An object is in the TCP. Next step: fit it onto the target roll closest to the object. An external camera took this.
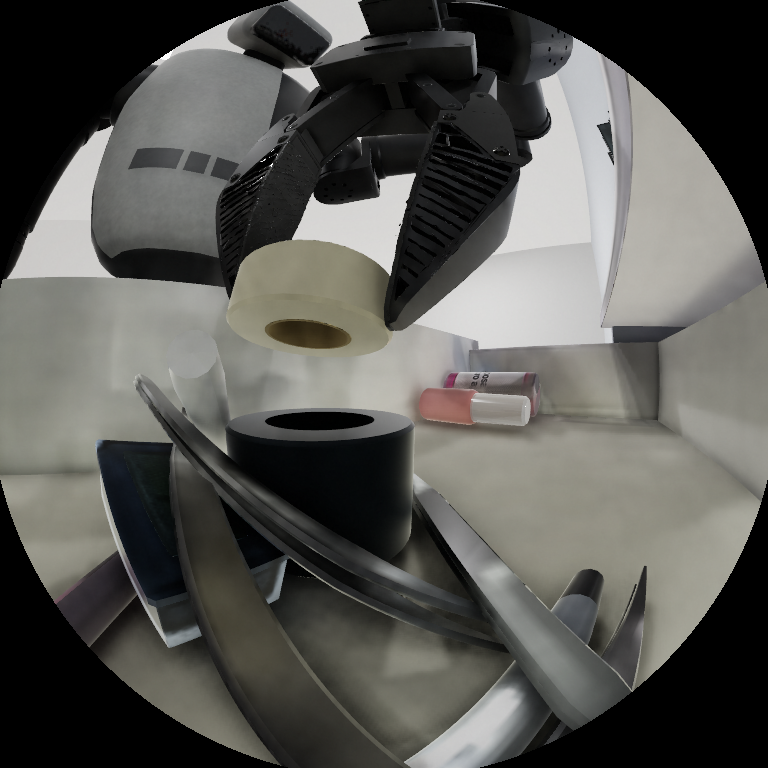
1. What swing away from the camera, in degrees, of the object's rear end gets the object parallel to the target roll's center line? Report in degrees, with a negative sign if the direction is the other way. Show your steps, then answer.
If it were straight, the object would be seen about 98° from end-on
It's seen about 108° from end-on
Its rear end leans 108 - 98 = 10° further from the camera, so its lower end points nearer to the camera
Final answer: -10
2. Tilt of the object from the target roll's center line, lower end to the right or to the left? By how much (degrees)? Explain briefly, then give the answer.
Lower end at (307, 336)
10 mm back along its center line: (312, 304)
If it were straight, that would be at (309, 302)
The difference has a component of 3.6 px to the right
At about 3.42 px/mm, that's 3.6 / 3.42 = 1.1 mm
Its rear end leans asin(1.1 / 10) = 6° that way, so its lower end points to the left
Final answer: Left, 6 degrees
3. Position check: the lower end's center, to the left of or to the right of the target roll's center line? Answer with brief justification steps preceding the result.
Lower end at (307, 336), target roll at (319, 418)
Gap along the axis ≈ 23.5 mm
Pushed straight on, it lands at (308, 419)
Its miss has a component of 11.5 px to the left
Scale that way ≈ 3.46 px/mm
Offset = 11.5 / 3.46 = 3.3 mm
Final answer: Left
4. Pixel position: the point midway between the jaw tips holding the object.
(302, 325)
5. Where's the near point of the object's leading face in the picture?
(309, 299)
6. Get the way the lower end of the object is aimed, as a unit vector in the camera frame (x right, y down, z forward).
[-0.06, 0.98, -0.17]
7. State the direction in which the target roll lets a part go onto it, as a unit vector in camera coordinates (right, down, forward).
[0.00, 1.00, 0.04]
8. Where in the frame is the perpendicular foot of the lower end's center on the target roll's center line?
(319, 337)
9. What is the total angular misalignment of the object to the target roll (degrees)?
12 degrees
